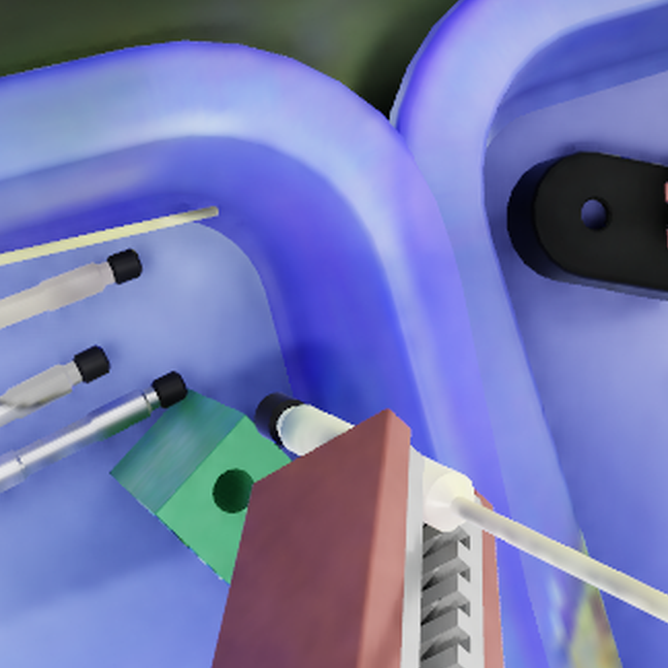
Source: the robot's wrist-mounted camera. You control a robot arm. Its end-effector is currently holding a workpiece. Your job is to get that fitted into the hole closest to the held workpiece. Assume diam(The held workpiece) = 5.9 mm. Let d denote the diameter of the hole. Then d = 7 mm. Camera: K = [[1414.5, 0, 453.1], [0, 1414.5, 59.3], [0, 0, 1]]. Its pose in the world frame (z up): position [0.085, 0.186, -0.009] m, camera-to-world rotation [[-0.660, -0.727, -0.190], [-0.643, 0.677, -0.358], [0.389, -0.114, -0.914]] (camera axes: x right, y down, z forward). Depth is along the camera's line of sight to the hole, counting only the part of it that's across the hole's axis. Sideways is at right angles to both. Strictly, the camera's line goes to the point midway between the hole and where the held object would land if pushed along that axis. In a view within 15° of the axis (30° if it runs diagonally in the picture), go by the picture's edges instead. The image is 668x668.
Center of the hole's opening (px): (233, 491)
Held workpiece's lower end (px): (273, 414)
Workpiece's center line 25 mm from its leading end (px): (370, 462)
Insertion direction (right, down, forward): [-0.39, 0.11, 0.91]
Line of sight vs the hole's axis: 17.2°
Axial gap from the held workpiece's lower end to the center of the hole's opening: 55 mm
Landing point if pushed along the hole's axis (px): (181, 375)

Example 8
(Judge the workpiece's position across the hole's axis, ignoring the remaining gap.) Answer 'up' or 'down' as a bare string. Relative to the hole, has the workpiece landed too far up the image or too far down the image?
up

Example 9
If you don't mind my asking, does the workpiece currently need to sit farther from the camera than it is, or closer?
farther

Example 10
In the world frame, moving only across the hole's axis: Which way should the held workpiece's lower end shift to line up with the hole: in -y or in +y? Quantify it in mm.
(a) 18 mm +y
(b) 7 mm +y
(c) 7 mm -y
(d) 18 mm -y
b

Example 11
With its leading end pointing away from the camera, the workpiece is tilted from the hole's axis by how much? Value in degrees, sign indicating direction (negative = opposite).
-11.9

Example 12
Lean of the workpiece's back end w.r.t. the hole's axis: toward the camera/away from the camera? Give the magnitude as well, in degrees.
11.9° away

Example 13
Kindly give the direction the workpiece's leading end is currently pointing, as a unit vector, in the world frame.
[0.20, 0.05, -0.98]

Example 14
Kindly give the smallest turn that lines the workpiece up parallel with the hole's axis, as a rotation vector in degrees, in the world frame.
[-3, 12, 0]

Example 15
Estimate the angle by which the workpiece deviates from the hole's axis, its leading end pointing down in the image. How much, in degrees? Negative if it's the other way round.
-0.3
